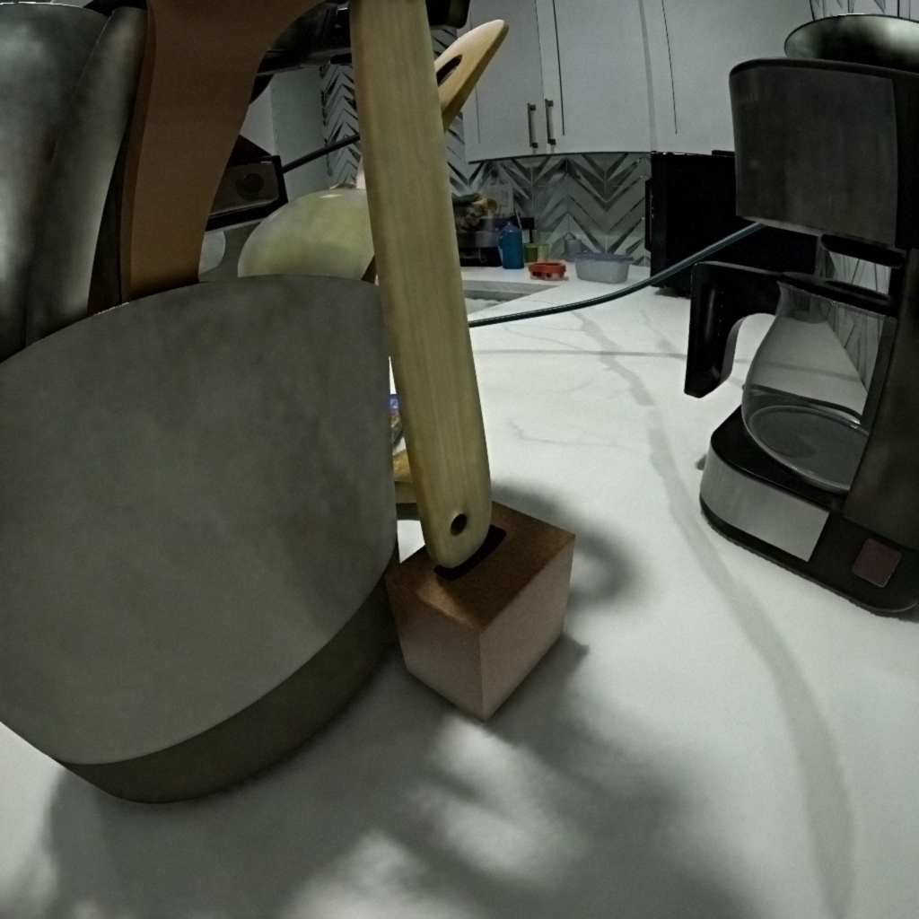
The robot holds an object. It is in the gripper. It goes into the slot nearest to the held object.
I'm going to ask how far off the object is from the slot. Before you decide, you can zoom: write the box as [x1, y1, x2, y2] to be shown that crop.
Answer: [230, 210, 670, 650]
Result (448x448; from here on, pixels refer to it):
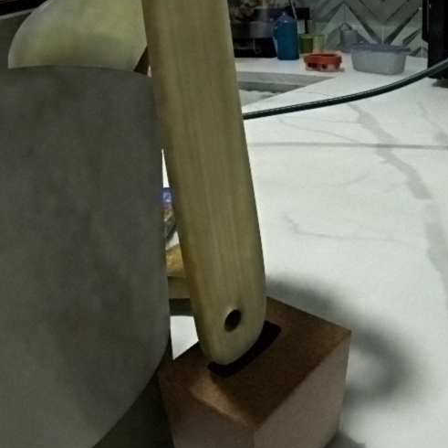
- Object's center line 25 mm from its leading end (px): x=231, y=293
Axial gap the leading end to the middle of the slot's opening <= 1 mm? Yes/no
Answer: Yes
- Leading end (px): x=238, y=351
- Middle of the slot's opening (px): x=247, y=348
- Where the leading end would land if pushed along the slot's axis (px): x=238, y=352
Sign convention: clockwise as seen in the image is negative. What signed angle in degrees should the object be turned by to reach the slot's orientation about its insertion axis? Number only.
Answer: 3
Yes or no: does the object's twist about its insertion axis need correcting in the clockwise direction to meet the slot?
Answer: No
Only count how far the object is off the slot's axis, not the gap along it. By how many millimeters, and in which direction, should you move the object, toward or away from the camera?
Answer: 1.7 mm away from the camera
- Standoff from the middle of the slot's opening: 0.2 mm
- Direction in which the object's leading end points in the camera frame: [0.09, 0.83, 0.54]
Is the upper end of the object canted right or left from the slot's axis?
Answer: Left
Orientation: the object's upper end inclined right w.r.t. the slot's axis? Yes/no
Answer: No
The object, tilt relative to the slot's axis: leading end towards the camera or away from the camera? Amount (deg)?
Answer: 3° away
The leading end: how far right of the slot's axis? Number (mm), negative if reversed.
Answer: -3.2
